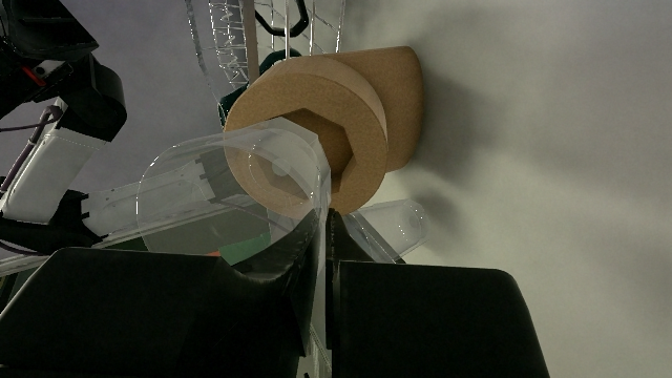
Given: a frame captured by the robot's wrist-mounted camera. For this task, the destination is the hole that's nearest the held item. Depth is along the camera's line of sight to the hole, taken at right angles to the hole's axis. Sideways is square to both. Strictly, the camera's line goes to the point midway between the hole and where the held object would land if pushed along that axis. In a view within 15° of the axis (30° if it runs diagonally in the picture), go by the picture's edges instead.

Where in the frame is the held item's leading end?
(282, 165)
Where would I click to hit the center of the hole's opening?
(304, 158)
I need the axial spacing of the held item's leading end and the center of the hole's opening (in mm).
13.3 mm
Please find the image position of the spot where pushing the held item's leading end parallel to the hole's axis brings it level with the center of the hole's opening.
(286, 155)
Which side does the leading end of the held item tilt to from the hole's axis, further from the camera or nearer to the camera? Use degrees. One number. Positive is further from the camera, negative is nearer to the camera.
10
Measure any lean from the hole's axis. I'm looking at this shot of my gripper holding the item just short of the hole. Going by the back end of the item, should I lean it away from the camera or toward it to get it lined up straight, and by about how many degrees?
Away from the camera, 10°
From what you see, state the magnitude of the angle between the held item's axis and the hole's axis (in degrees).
11°
